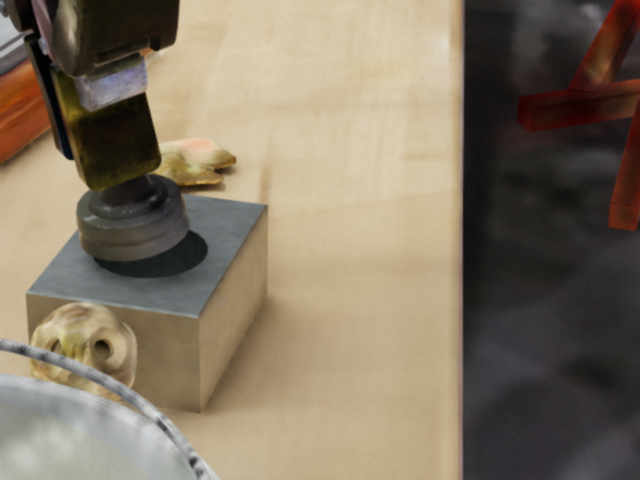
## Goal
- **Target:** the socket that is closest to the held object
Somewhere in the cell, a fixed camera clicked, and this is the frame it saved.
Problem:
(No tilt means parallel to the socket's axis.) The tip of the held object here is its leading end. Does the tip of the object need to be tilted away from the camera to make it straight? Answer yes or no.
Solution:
no

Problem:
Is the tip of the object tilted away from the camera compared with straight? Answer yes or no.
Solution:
yes

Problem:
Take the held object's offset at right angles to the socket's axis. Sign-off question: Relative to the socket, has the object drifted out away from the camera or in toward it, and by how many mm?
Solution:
In toward the camera, 2.3 mm

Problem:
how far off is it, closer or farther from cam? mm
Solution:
closer, 2.3 mm

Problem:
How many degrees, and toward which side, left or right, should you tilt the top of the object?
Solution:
8 degrees, right

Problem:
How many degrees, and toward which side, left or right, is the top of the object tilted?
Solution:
8 degrees, left

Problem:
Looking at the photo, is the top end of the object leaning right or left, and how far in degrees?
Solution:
Left, 8°

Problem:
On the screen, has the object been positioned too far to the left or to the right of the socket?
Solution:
It has been positioned too far to the left.
